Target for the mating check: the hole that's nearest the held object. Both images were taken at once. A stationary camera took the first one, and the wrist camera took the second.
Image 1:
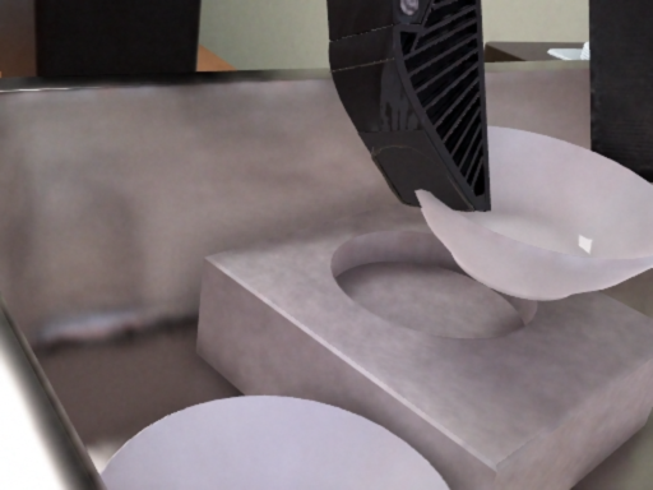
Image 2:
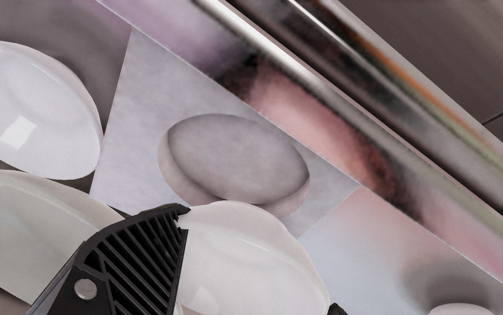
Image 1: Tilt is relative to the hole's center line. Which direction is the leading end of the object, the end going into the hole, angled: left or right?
left
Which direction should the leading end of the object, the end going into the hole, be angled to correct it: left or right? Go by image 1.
right
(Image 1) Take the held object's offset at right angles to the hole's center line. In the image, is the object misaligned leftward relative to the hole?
No
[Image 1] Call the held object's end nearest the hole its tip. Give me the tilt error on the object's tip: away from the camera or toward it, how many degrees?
Away from the camera, 4°
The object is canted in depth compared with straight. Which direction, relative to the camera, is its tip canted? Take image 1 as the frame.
Away from the camera
